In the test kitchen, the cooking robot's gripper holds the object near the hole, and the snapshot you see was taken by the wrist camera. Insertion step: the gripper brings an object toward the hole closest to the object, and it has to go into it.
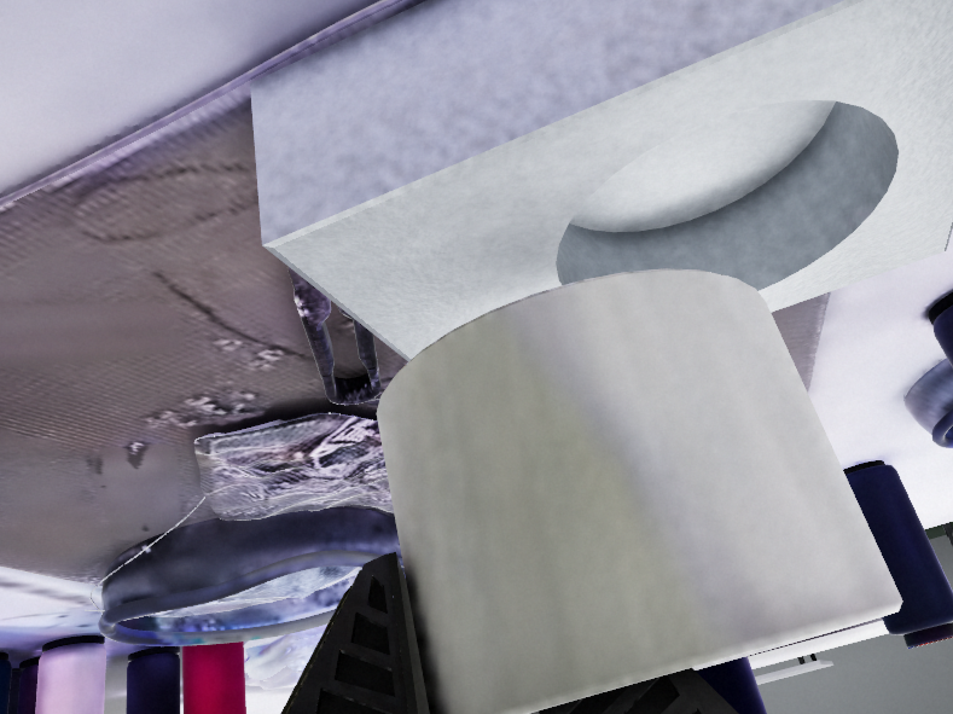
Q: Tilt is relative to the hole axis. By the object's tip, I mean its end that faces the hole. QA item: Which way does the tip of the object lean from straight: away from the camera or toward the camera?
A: The tip leans 2° toward the camera.

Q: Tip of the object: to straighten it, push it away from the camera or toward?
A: Away

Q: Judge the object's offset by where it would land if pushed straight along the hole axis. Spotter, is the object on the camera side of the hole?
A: Yes

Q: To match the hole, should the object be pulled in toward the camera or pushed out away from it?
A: Pushed out

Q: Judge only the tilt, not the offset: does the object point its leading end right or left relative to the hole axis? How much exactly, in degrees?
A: left, 1 degree
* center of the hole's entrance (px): (723, 227)
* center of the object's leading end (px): (572, 373)
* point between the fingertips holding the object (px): (455, 589)
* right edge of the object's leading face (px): (765, 304)
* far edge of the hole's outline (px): (735, 300)
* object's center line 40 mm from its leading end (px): (652, 630)
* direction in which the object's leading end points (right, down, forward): [-0.24, -0.85, 0.47]
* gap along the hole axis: 29 mm
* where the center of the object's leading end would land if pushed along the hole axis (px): (531, 232)
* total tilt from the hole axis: 3 degrees
